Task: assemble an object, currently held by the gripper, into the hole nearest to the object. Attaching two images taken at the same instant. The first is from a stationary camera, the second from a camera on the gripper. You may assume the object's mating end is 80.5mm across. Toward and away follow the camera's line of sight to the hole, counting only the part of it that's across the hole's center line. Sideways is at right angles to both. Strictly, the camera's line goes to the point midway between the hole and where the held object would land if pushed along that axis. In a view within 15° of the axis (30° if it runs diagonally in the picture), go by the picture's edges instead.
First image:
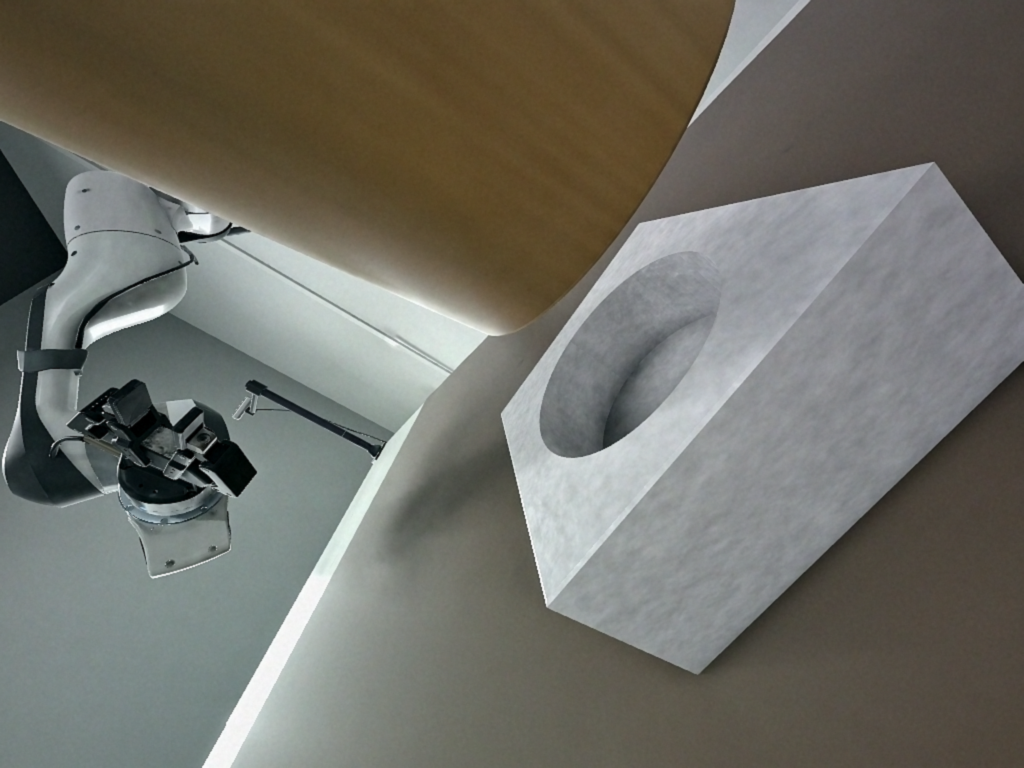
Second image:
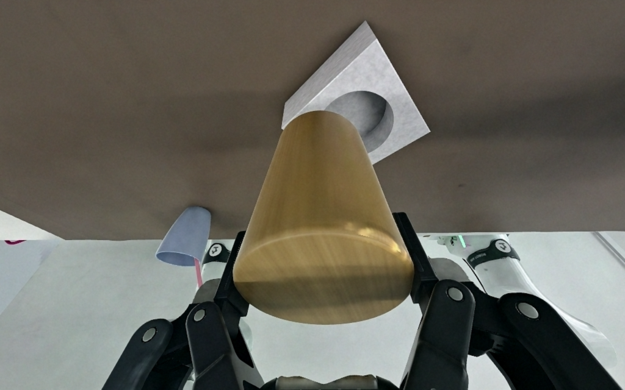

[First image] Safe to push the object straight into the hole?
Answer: Not yet. Swing the object's tail end 6° toward the top of the picture and 12° to the far side, pivoting on its leading end. Shift the object 29 mm toward the bottom of the picture and 32 mm to the far side. Then push it straight in.
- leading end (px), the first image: (560, 172)
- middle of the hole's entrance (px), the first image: (611, 351)
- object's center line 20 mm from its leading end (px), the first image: (482, 116)
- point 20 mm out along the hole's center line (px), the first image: (569, 320)
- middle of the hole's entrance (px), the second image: (354, 128)
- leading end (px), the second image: (320, 153)
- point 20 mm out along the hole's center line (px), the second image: (357, 139)
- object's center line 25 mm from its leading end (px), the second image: (320, 167)
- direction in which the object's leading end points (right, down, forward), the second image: [0.02, -0.63, 0.78]
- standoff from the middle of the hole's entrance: 54 mm
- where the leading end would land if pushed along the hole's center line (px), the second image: (318, 121)
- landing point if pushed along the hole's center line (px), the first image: (717, 309)
